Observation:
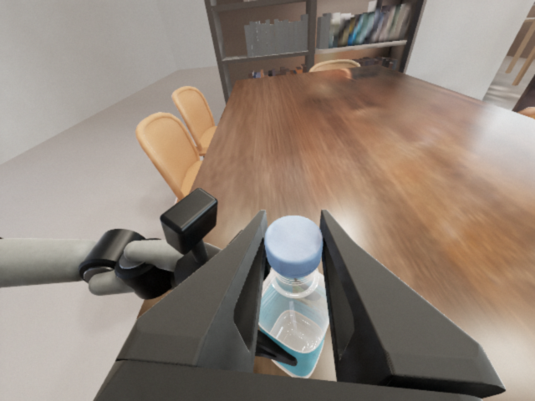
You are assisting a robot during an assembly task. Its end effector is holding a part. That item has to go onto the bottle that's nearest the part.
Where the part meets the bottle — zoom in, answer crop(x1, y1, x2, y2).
crop(250, 200, 360, 310)
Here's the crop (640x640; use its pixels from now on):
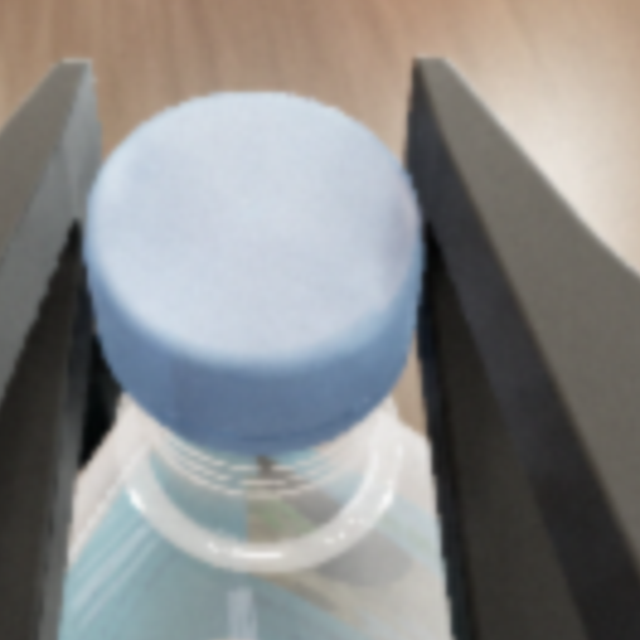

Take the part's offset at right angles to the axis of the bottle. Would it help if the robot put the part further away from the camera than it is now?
Yes

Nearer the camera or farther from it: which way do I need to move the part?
Farther from it.

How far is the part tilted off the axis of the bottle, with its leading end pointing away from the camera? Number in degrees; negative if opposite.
5.2

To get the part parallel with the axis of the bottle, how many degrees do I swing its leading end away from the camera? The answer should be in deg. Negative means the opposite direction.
-5.2

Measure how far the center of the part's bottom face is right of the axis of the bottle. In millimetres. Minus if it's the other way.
-0.1

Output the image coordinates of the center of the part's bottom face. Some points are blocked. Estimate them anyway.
(253,306)

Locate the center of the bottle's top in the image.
(255,347)

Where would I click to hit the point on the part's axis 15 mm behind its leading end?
(250,218)

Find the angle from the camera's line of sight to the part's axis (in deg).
30.3°

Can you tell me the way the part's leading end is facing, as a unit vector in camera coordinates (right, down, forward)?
[0.10, 0.70, 0.71]

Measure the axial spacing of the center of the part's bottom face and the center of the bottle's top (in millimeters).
10.4 mm

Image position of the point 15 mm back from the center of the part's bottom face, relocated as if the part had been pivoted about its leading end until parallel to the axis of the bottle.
(251,206)

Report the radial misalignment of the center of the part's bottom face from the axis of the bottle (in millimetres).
2.3 mm
